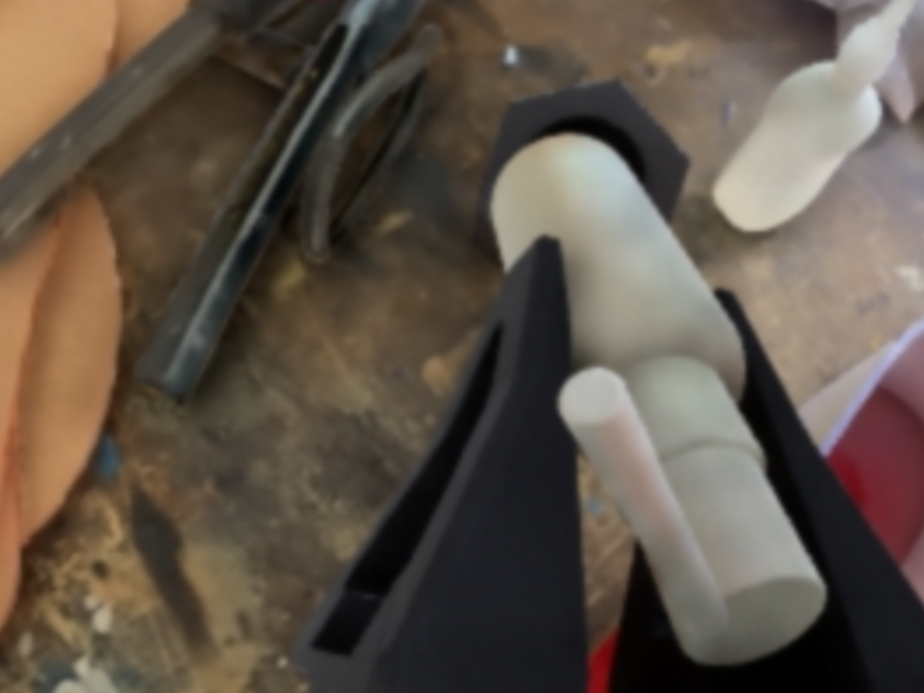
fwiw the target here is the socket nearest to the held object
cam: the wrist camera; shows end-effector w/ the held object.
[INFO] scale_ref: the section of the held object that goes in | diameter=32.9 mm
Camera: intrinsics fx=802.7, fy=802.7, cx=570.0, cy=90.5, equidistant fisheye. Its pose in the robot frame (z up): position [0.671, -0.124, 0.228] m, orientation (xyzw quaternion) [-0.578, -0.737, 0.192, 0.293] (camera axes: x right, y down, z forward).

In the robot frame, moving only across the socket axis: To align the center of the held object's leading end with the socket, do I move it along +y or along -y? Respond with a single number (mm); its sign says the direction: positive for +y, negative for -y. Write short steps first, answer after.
Move right ≈ 6.0 mm, along [-0.20, 0.97, 0.17]
Move toward the bottom of the picture ≈ -1.8 mm, along [0.74, 0.26, -0.62]
y: 6.0 × 0.97 + -1.8 × 0.26 = 5.4 mm
=> 5.4
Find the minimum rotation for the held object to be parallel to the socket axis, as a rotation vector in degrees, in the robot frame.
[9, -14, -8]
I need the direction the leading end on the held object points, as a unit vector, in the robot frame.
[-0.80, -0.21, -0.57]
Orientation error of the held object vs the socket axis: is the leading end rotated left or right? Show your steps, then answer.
Leading end at [562, 199]
50 mm back along its center line: [614, 317]
If it were straight, that would be at [576, 238]
The difference has a component of 40.1 px right
At about 5.86 px/mm, that's 40.1 / 5.86 = 6.8 mm
Its back end leans asin(6.8 / 50) = 8° that way, so its leading end points left
=> left
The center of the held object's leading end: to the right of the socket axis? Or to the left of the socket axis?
left
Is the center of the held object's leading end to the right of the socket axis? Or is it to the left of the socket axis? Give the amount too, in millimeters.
left, 6.0 mm
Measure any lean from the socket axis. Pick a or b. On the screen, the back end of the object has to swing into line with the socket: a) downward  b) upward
b
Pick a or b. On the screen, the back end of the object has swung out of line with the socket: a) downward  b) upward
a
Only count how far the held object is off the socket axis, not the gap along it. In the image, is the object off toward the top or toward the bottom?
Bottom
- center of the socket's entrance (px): [584, 184]
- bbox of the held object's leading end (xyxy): [491, 132, 630, 261]
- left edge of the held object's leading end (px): [491, 203]
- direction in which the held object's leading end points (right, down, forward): [-0.19, -0.29, 0.94]
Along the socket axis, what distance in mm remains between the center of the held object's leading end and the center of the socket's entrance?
Unclear from nearly end-on: about 2 to 23 mm. A look from the side would settle it.
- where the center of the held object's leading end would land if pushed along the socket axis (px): [559, 191]
